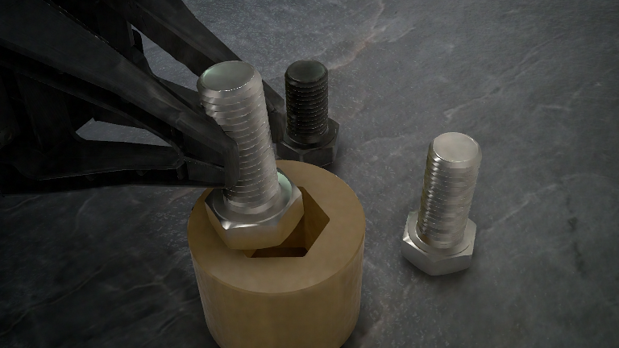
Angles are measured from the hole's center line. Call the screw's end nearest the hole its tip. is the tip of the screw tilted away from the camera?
no
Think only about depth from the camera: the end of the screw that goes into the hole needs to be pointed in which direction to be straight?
Away from the camera
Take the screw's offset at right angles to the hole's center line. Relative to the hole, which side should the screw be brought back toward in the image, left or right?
Right
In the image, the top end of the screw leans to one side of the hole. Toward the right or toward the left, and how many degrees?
Toward the left, 4°
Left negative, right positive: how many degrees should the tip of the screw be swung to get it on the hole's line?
-4°
